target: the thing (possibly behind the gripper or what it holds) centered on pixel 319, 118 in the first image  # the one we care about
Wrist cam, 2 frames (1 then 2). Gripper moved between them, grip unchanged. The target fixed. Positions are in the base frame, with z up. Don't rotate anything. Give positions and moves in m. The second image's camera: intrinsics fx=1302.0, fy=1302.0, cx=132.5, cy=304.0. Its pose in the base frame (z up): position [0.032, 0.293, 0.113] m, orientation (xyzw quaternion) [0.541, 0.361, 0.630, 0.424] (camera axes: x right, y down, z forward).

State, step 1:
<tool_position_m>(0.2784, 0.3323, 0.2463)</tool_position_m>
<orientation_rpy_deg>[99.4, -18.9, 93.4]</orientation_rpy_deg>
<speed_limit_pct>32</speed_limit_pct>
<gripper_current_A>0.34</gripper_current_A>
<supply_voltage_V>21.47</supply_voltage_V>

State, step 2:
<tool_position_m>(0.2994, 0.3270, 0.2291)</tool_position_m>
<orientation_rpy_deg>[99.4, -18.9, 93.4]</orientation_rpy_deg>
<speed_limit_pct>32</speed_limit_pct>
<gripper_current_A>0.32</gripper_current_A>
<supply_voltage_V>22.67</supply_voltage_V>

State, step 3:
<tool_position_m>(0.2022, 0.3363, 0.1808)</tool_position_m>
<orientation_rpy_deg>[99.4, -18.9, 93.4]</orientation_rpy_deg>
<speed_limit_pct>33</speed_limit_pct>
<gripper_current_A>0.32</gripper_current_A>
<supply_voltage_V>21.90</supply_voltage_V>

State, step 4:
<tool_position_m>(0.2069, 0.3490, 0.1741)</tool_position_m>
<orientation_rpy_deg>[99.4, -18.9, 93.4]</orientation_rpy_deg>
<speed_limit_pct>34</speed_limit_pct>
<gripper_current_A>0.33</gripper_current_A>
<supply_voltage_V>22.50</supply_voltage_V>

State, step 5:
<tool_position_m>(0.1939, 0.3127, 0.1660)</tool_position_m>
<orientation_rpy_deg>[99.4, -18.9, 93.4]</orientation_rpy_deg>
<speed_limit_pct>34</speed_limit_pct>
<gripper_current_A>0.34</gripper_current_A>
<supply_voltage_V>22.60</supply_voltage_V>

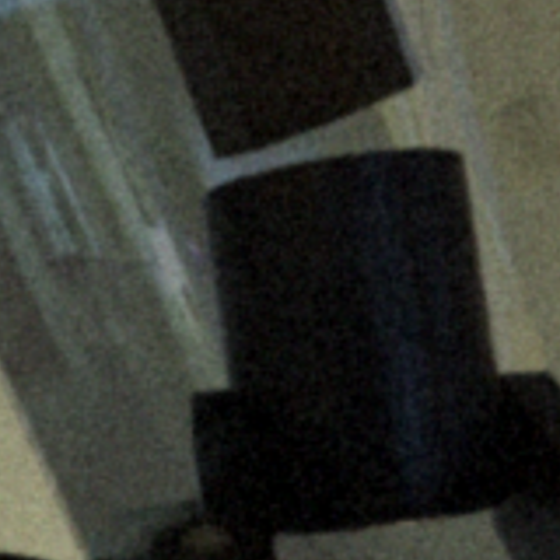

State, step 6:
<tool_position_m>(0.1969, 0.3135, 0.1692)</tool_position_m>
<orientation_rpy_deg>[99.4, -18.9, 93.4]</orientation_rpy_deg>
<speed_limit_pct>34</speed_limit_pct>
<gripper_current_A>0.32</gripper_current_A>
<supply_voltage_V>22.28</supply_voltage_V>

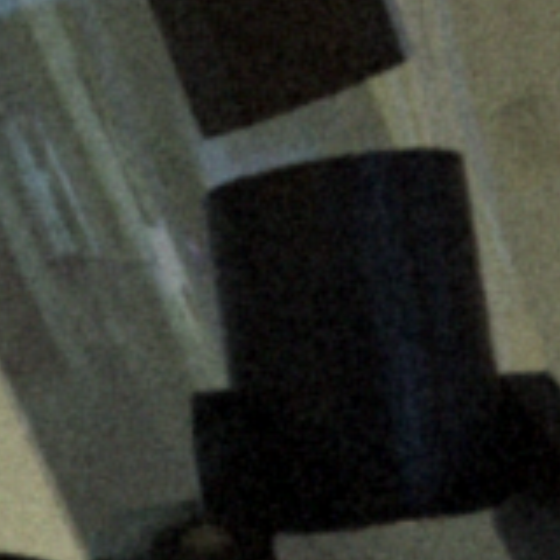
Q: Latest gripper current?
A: 0.32 A
